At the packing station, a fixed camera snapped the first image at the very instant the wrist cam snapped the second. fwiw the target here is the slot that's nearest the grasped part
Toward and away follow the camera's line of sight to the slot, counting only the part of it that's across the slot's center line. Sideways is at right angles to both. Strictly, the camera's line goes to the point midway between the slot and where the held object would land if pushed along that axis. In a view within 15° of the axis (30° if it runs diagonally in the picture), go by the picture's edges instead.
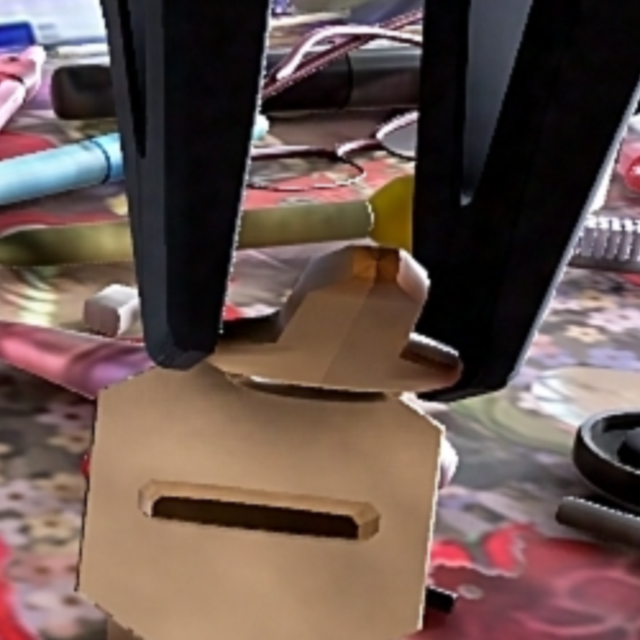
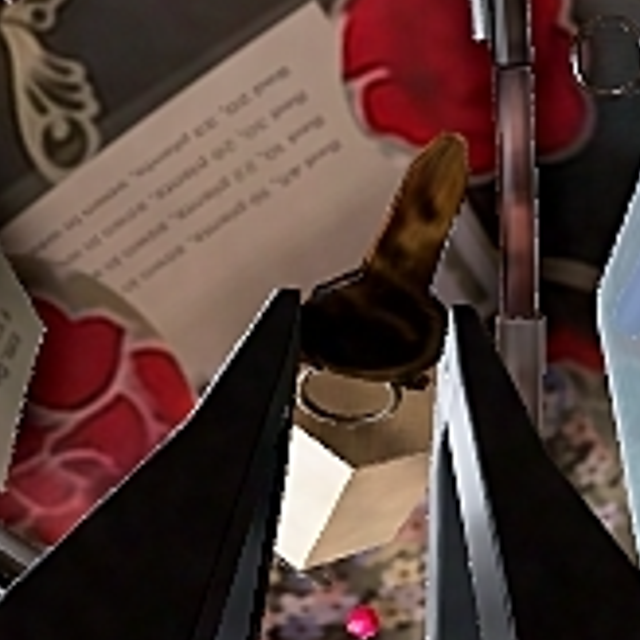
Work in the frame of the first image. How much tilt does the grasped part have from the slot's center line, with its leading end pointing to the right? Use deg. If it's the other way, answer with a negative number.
0
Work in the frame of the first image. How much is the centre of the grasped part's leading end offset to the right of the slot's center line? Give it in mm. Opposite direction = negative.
+5
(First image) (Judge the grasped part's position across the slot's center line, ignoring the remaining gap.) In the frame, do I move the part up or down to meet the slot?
down
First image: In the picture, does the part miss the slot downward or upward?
It misses upward in the picture.
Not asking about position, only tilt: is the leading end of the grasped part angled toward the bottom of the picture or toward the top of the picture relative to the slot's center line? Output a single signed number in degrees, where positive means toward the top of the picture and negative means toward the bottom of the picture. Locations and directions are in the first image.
+1
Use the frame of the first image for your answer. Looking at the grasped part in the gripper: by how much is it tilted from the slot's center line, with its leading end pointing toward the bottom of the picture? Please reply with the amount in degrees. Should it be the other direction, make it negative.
-1
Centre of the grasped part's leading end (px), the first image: (309, 392)
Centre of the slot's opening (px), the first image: (258, 510)
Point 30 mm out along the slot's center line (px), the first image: (266, 485)
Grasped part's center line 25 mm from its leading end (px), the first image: (330, 351)
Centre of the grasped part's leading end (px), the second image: (335, 421)
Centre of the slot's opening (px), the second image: (362, 369)
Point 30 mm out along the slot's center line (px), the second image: (420, 240)
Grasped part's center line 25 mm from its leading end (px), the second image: (380, 315)
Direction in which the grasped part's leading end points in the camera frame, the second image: [-0.22, 0.60, 0.77]
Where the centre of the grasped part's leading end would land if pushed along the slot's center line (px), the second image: (334, 423)
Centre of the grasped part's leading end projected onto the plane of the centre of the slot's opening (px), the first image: (309, 393)
